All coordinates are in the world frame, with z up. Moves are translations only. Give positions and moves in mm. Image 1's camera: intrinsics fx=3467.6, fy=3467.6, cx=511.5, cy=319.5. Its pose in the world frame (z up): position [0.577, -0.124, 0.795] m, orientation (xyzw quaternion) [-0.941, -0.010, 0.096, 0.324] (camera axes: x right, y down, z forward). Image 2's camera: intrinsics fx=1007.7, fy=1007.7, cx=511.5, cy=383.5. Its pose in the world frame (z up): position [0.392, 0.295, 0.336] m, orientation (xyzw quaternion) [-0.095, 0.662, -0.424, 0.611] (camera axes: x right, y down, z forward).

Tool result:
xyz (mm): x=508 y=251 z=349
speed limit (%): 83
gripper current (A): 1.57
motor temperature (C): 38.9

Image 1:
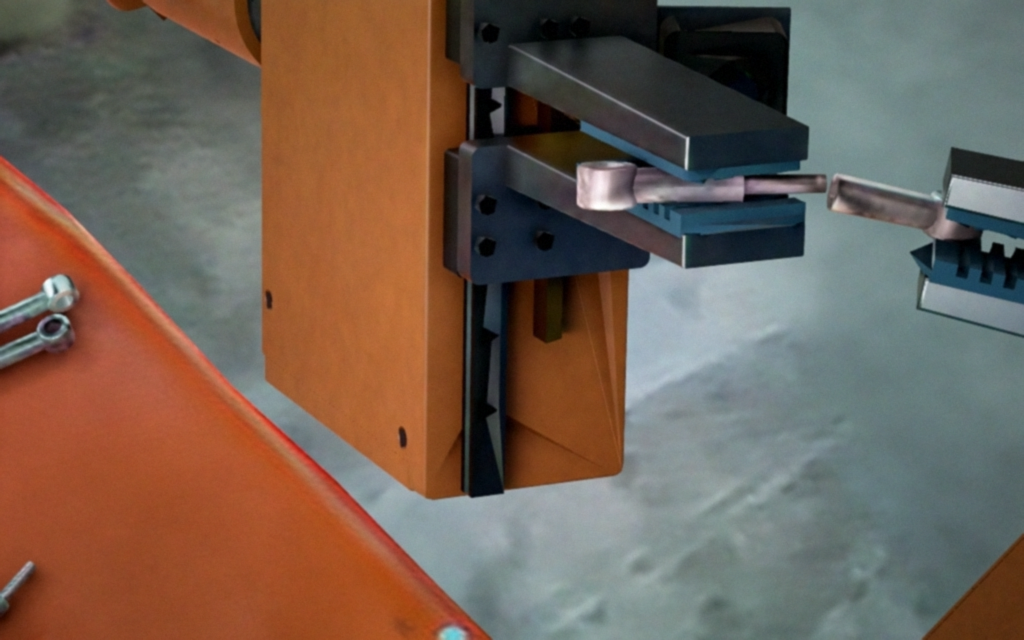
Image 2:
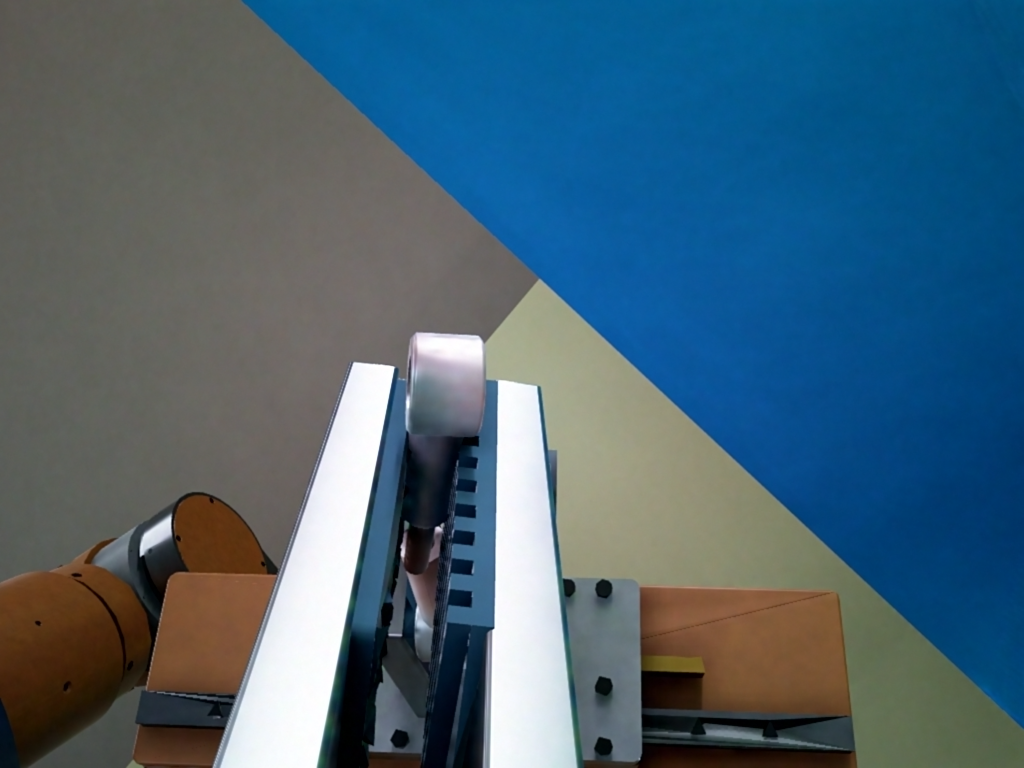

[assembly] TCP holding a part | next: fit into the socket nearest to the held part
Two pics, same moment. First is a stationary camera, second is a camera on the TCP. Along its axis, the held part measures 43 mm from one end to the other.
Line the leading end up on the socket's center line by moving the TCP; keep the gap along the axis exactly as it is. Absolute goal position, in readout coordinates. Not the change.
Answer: x=509 y=248 z=351
